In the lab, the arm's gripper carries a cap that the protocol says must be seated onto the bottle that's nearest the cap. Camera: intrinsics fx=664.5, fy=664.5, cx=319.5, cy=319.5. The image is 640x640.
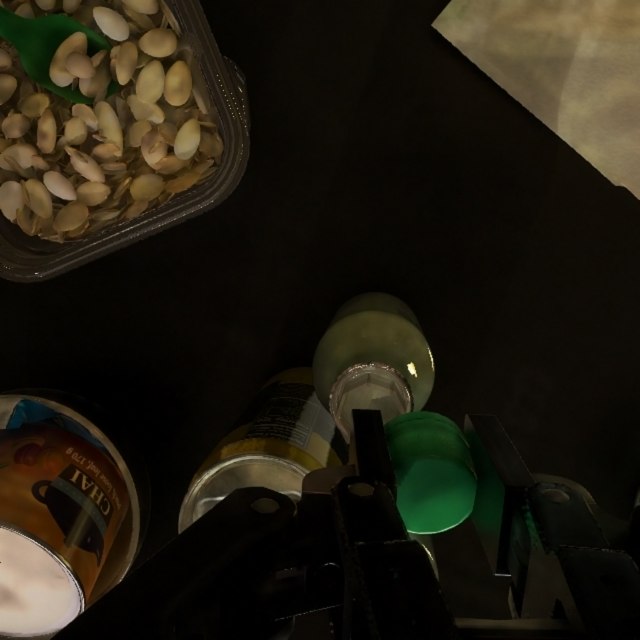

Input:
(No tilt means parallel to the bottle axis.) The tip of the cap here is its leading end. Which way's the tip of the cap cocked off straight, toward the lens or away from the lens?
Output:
Toward

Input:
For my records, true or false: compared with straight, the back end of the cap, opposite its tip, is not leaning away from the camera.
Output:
False

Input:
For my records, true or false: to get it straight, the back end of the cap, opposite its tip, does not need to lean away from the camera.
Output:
True

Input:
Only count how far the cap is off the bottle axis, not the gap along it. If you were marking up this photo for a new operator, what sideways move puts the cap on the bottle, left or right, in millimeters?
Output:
Left, 13 mm

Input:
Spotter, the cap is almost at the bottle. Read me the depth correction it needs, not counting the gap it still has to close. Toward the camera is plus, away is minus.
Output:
+4 mm

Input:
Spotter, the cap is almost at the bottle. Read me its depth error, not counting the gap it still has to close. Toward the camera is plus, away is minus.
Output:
-4 mm

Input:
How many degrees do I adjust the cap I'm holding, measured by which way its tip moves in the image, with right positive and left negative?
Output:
3°

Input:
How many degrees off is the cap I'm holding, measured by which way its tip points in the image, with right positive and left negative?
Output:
-3°
